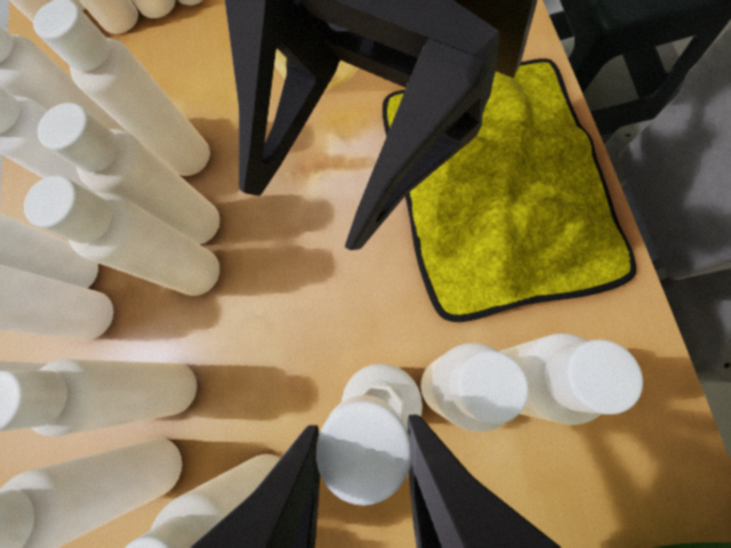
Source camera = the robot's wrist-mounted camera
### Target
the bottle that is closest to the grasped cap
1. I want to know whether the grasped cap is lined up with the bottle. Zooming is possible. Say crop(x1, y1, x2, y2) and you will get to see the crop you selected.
crop(280, 350, 440, 510)
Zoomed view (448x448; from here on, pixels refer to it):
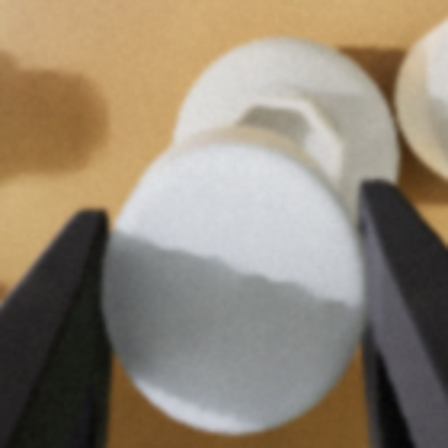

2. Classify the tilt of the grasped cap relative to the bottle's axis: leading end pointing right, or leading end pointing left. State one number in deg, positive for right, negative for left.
-5.8

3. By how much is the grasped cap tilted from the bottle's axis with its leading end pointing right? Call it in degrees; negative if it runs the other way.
-5.8

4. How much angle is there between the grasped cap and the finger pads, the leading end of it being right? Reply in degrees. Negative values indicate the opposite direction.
-0.2

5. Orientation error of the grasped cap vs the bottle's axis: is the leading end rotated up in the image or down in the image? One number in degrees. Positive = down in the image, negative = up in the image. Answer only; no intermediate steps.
-0.5

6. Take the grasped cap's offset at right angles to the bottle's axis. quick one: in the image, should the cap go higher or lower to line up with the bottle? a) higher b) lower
a
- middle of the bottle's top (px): (270, 168)
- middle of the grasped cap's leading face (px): (235, 243)
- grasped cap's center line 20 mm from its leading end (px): (235, 280)
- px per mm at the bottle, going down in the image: 7.9
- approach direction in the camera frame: [0.10, 0.24, 0.97]
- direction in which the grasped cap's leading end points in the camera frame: [0.00, 0.24, 0.97]

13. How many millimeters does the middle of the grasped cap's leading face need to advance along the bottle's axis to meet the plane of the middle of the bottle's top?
Can't tell exactly when looking along the axis: probably 21 to 38 mm. A side view would settle it.
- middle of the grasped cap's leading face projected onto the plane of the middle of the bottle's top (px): (255, 212)
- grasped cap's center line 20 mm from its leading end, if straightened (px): (213, 278)
